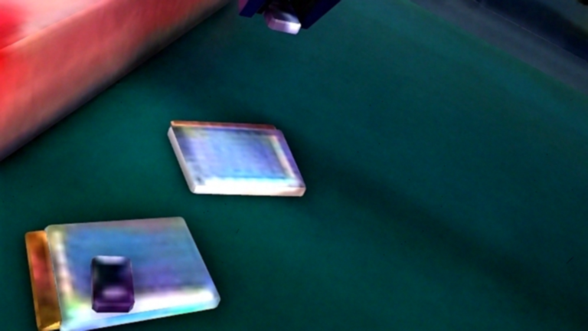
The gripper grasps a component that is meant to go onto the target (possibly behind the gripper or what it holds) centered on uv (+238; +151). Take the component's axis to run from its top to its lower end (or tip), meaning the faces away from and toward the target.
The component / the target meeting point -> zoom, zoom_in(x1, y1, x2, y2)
zoom_in(90, 0, 350, 260)
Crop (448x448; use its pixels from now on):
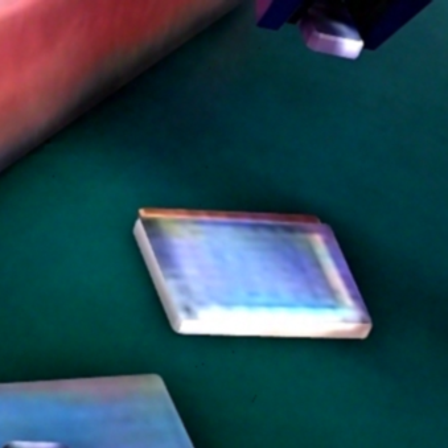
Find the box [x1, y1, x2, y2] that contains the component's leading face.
[289, 3, 359, 60]
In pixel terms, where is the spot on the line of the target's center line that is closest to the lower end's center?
[342, 49]
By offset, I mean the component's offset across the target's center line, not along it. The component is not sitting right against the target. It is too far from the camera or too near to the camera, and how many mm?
Too far from the camera, by 3.3 mm.
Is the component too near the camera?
No
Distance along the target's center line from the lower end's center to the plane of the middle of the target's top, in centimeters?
4.37 cm
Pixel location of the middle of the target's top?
[256, 260]
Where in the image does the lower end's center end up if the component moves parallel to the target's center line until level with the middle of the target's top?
[241, 242]
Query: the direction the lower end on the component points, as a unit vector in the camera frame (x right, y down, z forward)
[-0.36, 0.72, 0.59]
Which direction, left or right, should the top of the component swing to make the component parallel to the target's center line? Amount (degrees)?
0°
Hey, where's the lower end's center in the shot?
[323, 31]
